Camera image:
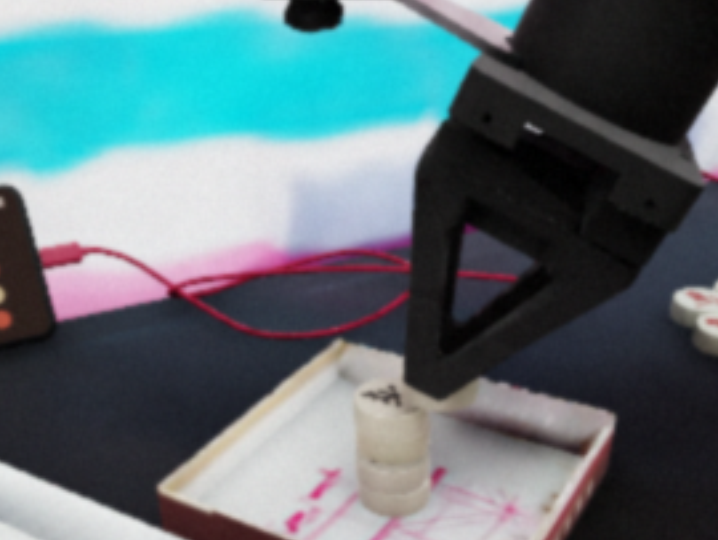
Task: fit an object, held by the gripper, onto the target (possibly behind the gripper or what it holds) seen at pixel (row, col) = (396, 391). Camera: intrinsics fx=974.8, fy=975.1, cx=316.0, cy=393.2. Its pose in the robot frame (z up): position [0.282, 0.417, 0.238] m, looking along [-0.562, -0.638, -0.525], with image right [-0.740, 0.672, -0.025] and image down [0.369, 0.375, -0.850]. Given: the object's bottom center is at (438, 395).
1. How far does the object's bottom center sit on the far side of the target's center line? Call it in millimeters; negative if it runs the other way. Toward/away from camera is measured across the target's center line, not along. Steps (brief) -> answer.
Bottom at (438, 395), target at (391, 396)
Gap along the axis ≈ 3.0 mm
Pushed straight on, it lands at (437, 402)
Its miss has a component of 5.1 px closer to the camera
Scale that way ≈ 1.55 px/mm
Offset = 5.1 / 1.55 = 3.3 mm
Answer: -3.3
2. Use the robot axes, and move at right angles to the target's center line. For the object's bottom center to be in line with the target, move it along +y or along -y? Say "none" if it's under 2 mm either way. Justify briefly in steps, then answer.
Move right ≈ -15.9 mm, along [-0.67, 0.74, 0.00]
Move farther from the camera ≈ 3.3 mm, along [-0.74, -0.67, 0.00]
y: -15.9 × 0.74 + 3.3 × -0.67 = -14.0 mm
Answer: -y
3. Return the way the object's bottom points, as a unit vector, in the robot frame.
[0.10, 0.05, -0.99]
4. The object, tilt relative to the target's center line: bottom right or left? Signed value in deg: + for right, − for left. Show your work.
Bottom at (438, 395)
10 mm back along its center line: (440, 368)
If it were straight, that would be at (439, 369)
The difference has a component of 0.8 px right
At about 3.01 px/mm, that's 0.8 / 3.01 = 0.3 mm
Its top leans asin(0.3 / 10) = 2° that way, so its bottom points left
Answer: -2
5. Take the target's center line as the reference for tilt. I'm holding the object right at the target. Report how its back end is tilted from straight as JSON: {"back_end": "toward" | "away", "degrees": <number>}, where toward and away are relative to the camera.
{"back_end": "away", "degrees": 6}
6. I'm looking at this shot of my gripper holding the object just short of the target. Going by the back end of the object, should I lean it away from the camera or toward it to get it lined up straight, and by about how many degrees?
Toward the camera, 6°
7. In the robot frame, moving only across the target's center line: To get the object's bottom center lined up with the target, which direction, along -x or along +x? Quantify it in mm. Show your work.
Move right ≈ -15.9 mm, along [-0.67, 0.74, 0.00]
Move farther from the camera ≈ 3.3 mm, along [-0.74, -0.67, 0.00]
x: -15.9 × -0.67 + 3.3 × -0.74 = 8.2 mm
Answer: +x, 8.2 mm
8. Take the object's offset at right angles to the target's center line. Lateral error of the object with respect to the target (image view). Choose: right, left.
Right
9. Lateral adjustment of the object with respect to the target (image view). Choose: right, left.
Left
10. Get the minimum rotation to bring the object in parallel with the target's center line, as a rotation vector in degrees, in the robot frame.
[-3, 6, 0]
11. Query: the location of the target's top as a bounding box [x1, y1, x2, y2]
[353, 376, 429, 416]
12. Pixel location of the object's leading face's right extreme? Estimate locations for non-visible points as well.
(477, 397)
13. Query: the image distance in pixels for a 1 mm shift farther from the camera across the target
1.5
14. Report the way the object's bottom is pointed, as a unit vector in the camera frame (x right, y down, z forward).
[-0.01, 0.90, 0.43]
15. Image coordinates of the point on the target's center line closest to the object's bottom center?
(391, 388)
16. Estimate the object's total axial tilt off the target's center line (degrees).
6°
